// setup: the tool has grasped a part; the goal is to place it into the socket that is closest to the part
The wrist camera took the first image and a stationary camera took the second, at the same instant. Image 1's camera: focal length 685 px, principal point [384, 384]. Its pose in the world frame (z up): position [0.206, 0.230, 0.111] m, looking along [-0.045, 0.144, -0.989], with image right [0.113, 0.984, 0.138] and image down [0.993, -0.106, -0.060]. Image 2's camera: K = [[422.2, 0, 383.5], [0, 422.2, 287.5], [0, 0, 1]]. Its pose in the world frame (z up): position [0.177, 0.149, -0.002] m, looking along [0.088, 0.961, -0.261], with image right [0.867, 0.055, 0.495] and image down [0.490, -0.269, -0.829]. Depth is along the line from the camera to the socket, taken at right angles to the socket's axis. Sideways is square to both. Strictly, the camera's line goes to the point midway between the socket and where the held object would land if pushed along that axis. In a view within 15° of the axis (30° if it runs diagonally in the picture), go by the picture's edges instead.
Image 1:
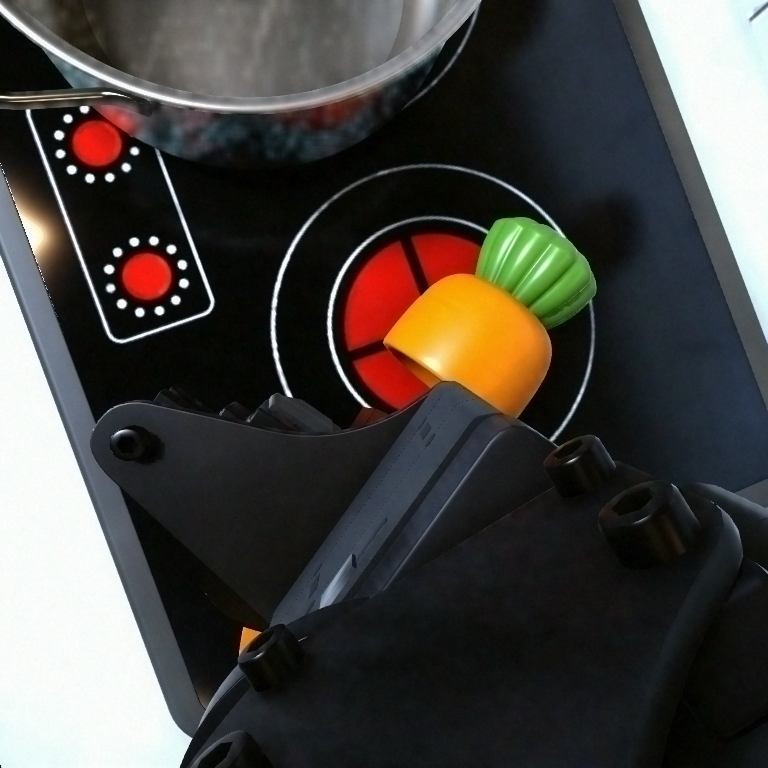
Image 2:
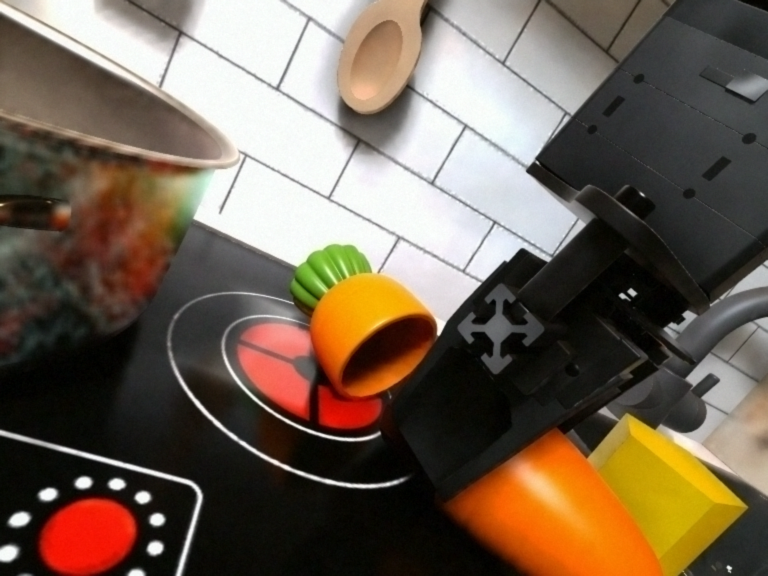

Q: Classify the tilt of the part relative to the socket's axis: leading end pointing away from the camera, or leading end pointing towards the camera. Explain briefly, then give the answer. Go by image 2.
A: If it were straight, the part would be seen about 68° from end-on
It's seen about 67° from end-on
Its tail end leans 68 - 67 = 1° towards the camera, so its leading end points away from the camera
Answer: away

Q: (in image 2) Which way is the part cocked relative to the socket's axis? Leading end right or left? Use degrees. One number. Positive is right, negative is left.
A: -11

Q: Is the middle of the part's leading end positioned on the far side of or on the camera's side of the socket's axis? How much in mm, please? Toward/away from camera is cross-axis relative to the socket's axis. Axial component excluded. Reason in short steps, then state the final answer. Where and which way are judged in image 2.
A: Image 2: leading end at [419, 396], socket at [389, 358]
Image 1: leading end at [417, 442], socket at [441, 389]
Let g be the gap along the axis, d the offset away from image 2's camera, and s the offset to the right in image 2
s ≈ 0.2 mm
In image 2 it looks 14.3 mm out along the axis: 0.88 g + 0.47 d = 14.3
In image 1 it looks 3.6 mm across the axis (right is positive): 0.79 d + 0.61 s = 3.6
Solving: g = 13.9 mm, d = 4.4 mm
Answer: far side, 4.4 mm
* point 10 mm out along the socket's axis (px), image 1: [415, 421]
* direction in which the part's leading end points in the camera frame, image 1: [0.55, -0.81, 0.21]
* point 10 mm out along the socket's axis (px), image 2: [407, 382]
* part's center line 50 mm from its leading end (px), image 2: [574, 534]
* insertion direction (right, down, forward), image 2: [-0.52, -0.62, 0.59]
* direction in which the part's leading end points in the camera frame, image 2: [-0.66, -0.48, 0.58]
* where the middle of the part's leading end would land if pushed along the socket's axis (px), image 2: [394, 363]
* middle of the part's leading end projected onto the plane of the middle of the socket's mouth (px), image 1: [452, 398]

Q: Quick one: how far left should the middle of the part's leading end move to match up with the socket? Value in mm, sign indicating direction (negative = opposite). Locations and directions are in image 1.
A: 3.5
